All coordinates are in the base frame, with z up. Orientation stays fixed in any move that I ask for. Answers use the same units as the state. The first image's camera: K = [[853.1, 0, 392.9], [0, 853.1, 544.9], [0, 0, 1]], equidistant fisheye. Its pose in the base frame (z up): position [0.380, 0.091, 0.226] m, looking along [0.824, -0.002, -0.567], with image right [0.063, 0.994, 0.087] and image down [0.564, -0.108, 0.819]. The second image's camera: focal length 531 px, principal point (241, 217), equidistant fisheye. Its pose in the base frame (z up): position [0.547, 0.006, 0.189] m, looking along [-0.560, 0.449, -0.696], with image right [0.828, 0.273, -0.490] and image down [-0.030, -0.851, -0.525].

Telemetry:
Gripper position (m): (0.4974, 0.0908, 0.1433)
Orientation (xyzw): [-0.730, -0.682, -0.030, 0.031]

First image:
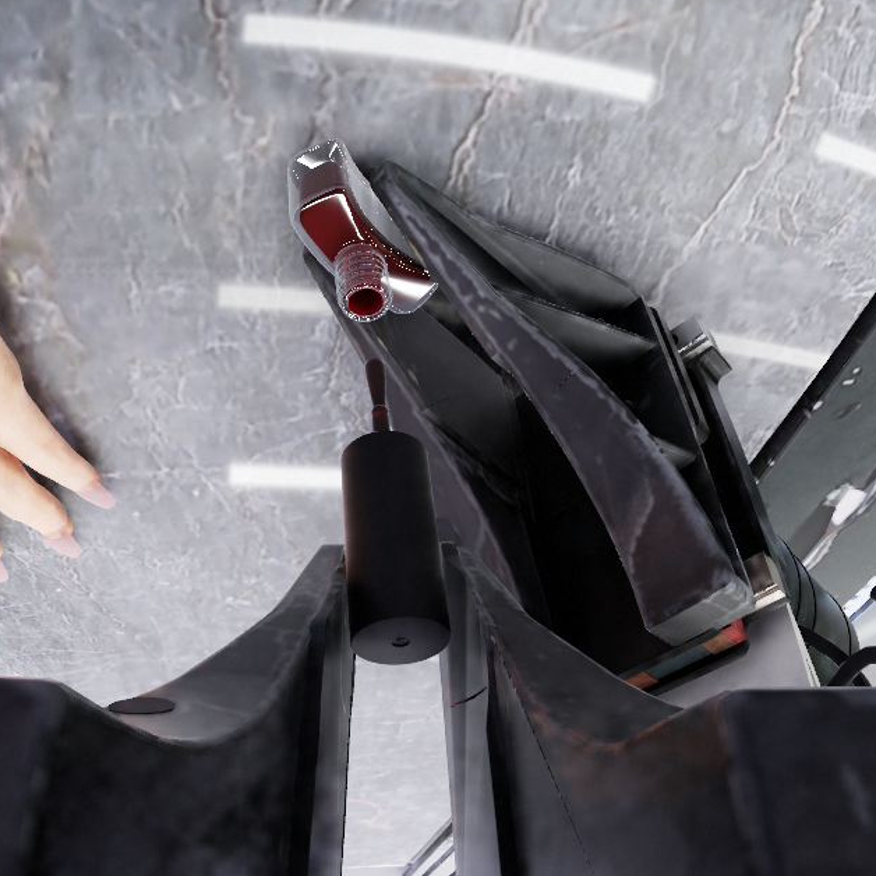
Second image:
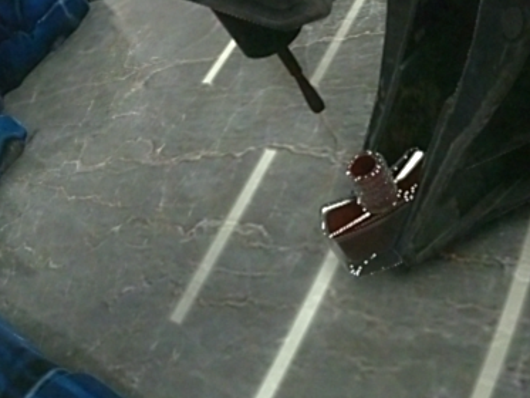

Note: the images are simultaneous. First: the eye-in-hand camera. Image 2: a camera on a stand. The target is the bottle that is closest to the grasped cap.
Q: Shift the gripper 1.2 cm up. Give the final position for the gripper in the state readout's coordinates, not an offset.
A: (0.4974, 0.0908, 0.1553)

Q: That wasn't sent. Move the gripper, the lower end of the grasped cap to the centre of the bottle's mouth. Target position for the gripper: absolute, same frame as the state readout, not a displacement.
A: (0.5008, 0.0903, 0.1205)
